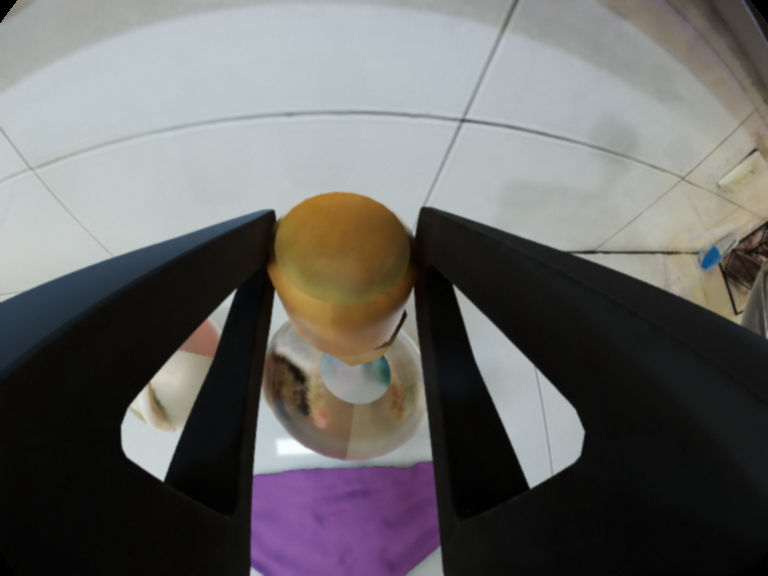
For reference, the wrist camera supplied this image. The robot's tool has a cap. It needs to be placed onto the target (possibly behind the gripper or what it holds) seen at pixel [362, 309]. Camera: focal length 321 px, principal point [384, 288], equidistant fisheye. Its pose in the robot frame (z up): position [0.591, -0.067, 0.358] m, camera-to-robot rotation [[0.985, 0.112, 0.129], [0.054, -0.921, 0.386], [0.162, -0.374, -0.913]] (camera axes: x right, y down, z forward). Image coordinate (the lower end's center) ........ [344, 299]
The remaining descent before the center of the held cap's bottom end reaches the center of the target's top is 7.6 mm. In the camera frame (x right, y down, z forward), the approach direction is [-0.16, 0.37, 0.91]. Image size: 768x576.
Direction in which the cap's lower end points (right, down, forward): [-0.15, 0.44, 0.88]
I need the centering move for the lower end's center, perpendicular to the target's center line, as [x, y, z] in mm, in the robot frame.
[6.0, 0.2, 0.0]
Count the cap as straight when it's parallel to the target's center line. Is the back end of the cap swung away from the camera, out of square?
Yes
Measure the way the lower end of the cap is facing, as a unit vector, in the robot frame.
[0.01, -0.08, -1.00]
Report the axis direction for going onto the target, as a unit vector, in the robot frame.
[0.00, 0.00, -1.00]
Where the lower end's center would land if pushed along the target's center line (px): [342, 307]
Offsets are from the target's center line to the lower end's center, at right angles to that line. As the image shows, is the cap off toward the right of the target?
No
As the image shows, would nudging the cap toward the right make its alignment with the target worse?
No
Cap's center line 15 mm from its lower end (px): [346, 273]
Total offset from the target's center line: 6.0 mm
